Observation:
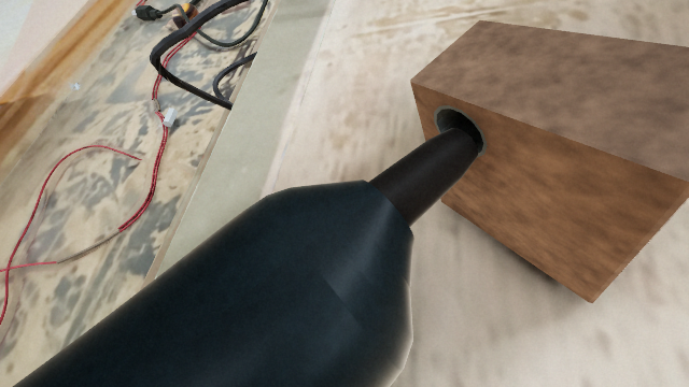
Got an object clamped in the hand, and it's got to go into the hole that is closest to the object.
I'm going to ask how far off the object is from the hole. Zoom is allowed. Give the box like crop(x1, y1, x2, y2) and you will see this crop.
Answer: crop(300, 40, 550, 290)
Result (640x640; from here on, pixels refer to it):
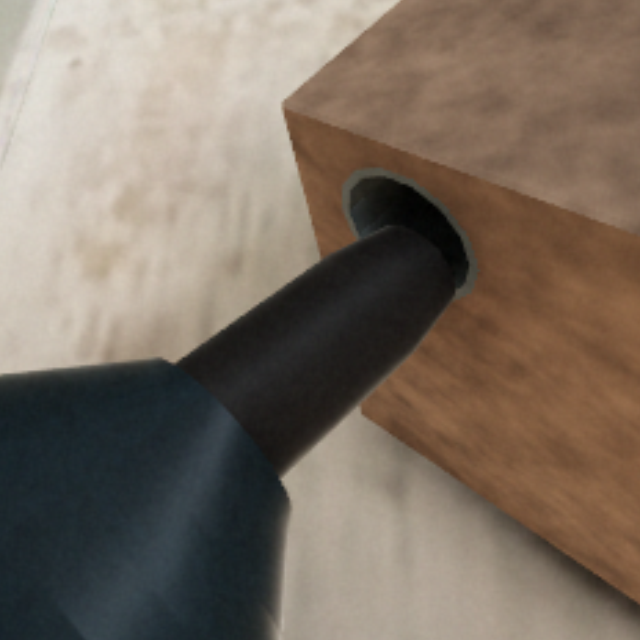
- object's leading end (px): x=413, y=267
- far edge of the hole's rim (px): x=379, y=262
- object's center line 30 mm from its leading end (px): x=183, y=454
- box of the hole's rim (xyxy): [349, 176, 469, 292]
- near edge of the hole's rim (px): x=436, y=206
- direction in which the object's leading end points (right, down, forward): [0.78, -0.61, 0.16]
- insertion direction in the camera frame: [0.74, -0.66, 0.11]
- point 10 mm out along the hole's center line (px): x=334, y=300
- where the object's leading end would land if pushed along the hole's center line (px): x=428, y=254
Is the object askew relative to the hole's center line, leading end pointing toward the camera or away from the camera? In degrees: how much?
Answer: away, 3.5°
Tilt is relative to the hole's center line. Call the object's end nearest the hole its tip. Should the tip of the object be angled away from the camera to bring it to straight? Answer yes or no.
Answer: no
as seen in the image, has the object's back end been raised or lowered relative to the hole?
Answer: it's been raised.
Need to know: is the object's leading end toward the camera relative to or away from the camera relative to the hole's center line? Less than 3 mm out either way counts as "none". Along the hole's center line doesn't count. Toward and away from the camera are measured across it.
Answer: none
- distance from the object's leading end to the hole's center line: 0.29 cm
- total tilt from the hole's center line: 4.7°
